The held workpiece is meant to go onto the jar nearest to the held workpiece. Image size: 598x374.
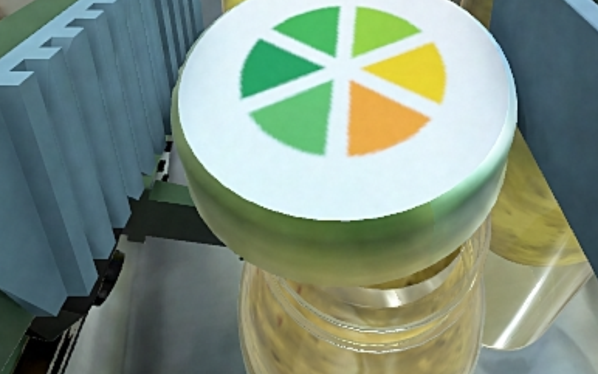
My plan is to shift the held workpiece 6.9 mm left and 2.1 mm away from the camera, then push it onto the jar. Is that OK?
No. That move goes the wrong way. Tilt the held workpiece's rear end 3.9 degrees right and 2.6 degrees away from the camera, pivoting on its leading end. Move the held workpiece 6.9 mm right and 2.1 mm away from the camera. Then push it straight on.
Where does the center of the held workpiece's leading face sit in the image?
(345, 120)
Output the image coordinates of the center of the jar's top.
(376, 182)
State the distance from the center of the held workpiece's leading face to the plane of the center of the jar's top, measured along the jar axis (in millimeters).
19.3 mm
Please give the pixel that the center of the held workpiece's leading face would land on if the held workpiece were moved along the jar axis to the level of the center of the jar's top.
(340, 187)
